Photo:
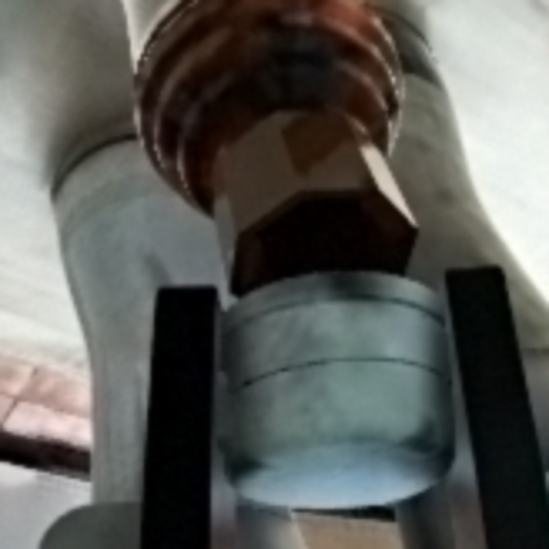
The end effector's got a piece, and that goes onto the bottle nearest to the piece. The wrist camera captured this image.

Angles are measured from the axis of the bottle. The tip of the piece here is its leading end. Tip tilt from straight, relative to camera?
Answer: 11° toward the camera.
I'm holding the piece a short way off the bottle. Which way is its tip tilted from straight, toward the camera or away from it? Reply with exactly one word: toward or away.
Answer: toward
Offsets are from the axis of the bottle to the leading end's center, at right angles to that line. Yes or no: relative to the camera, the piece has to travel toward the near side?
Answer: Yes
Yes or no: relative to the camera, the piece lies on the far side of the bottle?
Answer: Yes
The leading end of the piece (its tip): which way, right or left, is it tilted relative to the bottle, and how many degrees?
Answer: Right, 13°
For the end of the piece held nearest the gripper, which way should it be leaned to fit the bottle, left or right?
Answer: right
